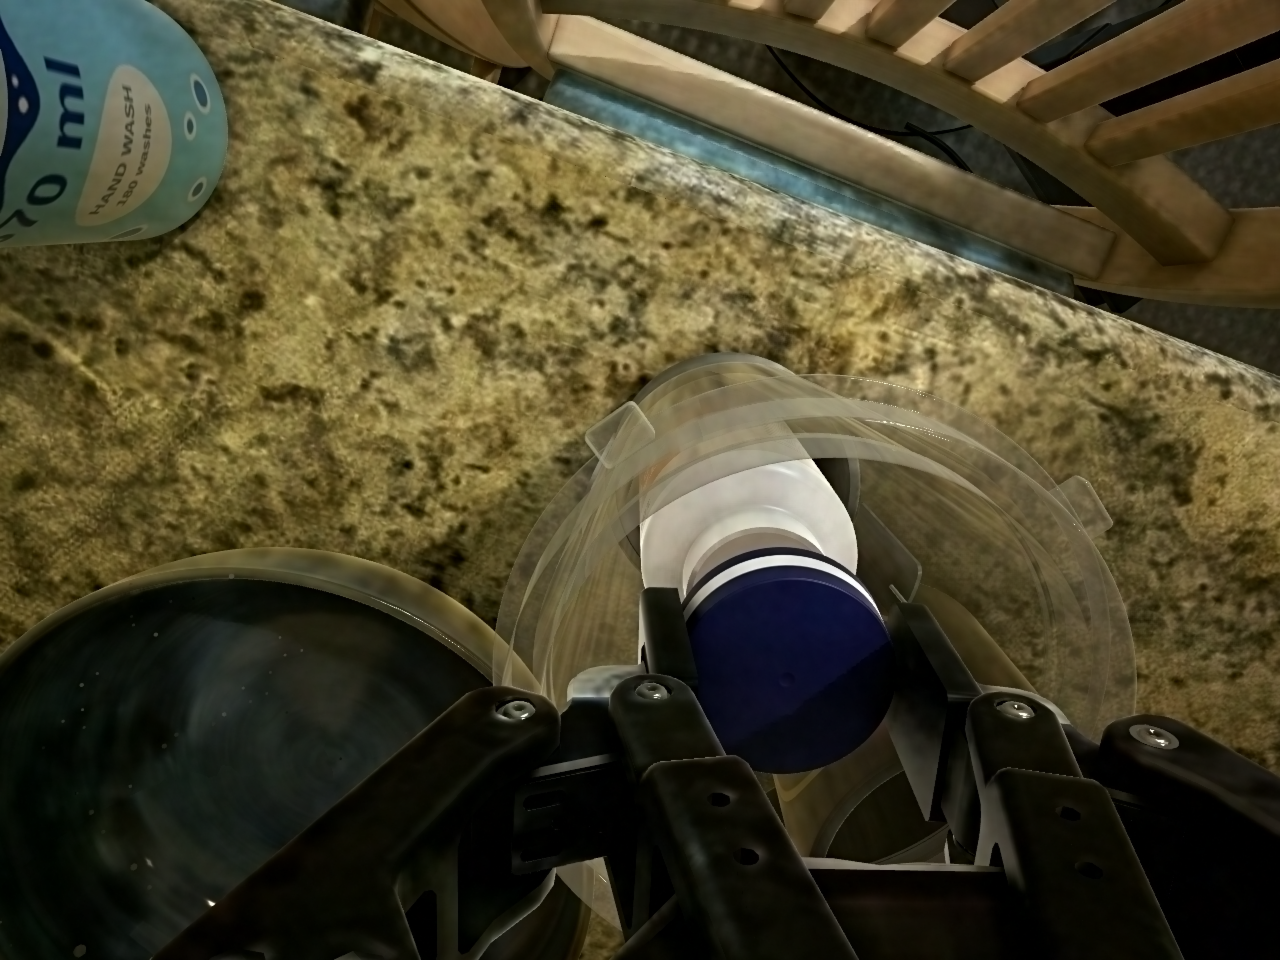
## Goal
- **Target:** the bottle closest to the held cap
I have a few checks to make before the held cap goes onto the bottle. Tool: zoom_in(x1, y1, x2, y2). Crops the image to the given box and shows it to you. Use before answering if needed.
zoom_in(610, 410, 950, 750)
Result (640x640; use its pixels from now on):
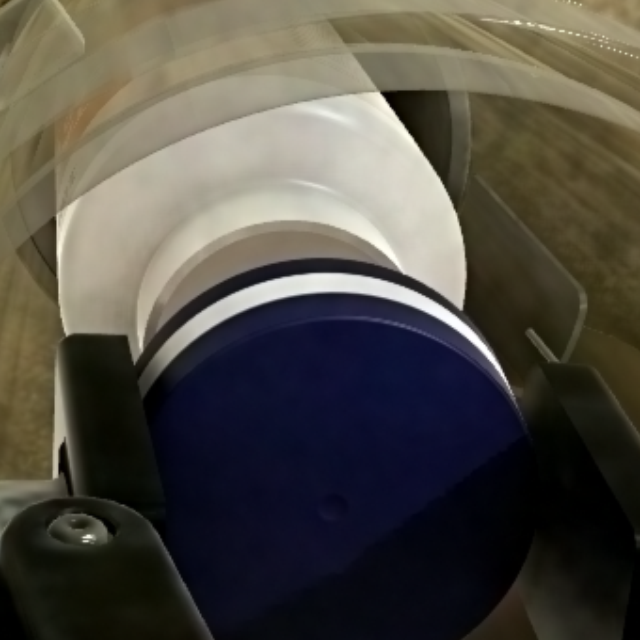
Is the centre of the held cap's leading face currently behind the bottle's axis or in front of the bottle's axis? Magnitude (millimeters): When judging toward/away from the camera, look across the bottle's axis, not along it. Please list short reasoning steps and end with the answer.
Leading end at x=312, y=442, bottle at x=284, y=354
Gap along the axis ≈ 17.9 mm
Pushed straight on, it lands at x=288, y=368
Its miss has a component of 13.8 px away from the viewer
Scale that way ≈ 8.28 px/mm
Offset = 13.8 / 8.28 = 1.7 mm
So: 1.7 mm behind
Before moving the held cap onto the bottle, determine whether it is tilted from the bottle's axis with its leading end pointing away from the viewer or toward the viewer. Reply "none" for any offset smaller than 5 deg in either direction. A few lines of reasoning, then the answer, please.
If it were straight, the held cap would be seen about 28° from end-on
It's seen about 28° from end-on
Its rear end leans 28 - 28 = 0°
So: none
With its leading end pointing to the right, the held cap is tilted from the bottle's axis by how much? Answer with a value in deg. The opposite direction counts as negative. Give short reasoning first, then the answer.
Leading end at x=312, y=442
10 mm back along its center line: x=327, y=490
If it were straight, that would be at x=328, y=490
The difference has a component of 0.9 px to the left
At about 10.54 px/mm, that's 0.9 / 10.54 = 0.1 mm
Its rear end leans asin(0.1 / 10) = 1° that way, so its leading end points to the right
So: 1
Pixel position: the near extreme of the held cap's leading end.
x=254, y=265
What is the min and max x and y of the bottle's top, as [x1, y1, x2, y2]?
[142, 218, 428, 484]
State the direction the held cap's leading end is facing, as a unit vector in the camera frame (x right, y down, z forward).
[0.00, -0.29, 0.96]
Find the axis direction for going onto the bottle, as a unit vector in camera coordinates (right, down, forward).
[-0.01, -0.28, 0.96]
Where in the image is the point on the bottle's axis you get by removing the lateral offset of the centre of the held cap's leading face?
x=308, y=427
